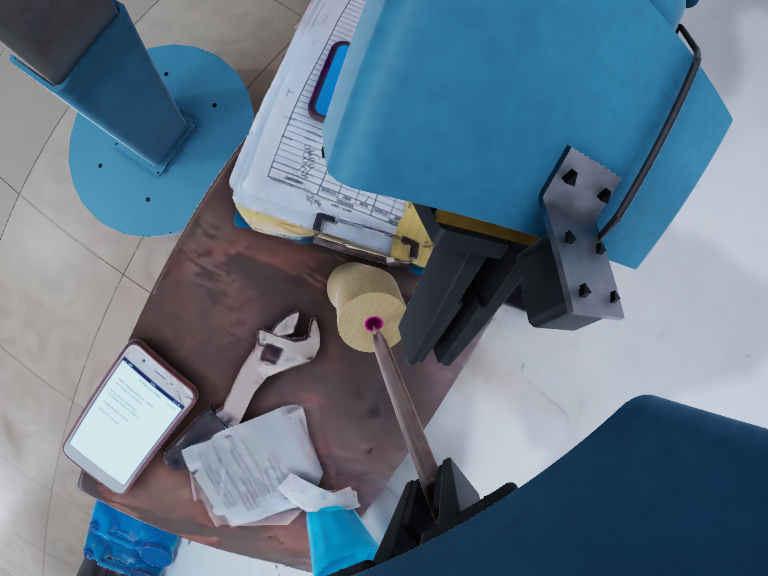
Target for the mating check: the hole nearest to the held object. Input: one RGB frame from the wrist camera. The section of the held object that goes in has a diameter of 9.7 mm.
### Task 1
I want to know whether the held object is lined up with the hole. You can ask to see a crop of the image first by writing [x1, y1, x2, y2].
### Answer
[320, 270, 420, 370]
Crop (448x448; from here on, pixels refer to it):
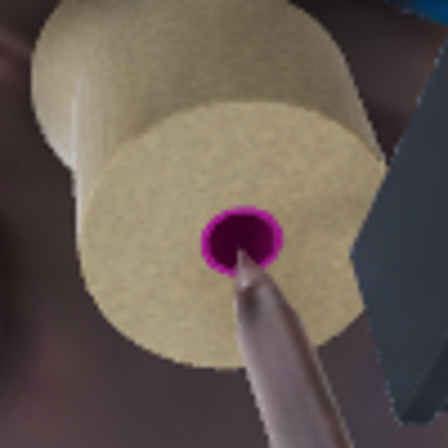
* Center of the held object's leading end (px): (241, 252)
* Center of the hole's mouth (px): (241, 242)
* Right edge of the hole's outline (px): (275, 234)
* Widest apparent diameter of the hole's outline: 68 px
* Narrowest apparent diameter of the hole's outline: 56 px
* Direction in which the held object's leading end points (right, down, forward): [-0.22, -0.46, 0.86]
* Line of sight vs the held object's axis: 35°
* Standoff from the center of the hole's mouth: 2.1 mm
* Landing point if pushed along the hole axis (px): (239, 244)
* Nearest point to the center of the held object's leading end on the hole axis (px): (243, 249)
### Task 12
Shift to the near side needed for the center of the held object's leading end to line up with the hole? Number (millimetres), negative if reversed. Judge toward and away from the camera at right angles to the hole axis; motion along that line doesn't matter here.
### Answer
0.3
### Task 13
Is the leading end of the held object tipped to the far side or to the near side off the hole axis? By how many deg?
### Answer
Near side, 1°
